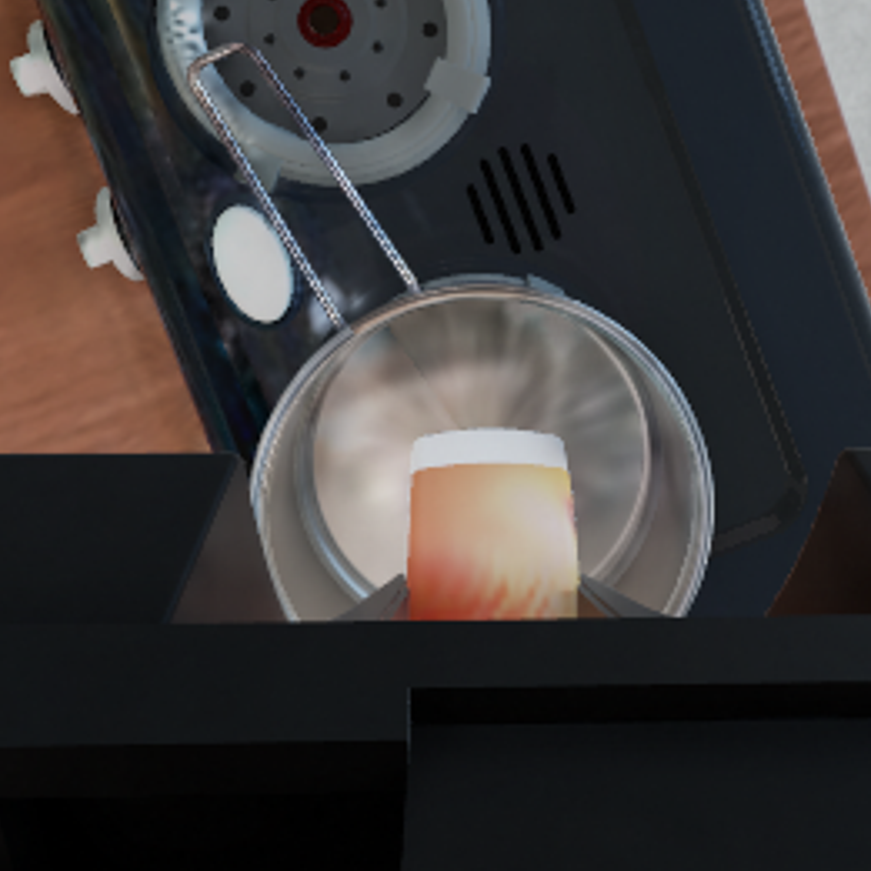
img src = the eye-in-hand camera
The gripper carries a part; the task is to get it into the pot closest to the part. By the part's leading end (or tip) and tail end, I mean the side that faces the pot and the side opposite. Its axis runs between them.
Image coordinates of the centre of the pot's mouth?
(484, 517)

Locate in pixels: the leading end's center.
(487, 586)

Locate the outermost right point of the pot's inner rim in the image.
(702, 502)

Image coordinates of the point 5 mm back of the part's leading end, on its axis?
(488, 601)

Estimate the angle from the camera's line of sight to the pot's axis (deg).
27

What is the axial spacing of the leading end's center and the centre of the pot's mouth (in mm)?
24.4

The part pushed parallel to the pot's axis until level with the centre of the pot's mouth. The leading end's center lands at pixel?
(484, 519)

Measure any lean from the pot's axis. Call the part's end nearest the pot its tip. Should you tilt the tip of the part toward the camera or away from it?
toward

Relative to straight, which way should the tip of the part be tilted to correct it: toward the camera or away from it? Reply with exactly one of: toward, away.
toward

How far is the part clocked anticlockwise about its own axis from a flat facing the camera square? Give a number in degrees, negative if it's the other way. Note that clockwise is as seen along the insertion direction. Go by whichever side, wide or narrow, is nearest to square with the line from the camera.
-3

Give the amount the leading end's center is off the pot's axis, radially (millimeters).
0.5
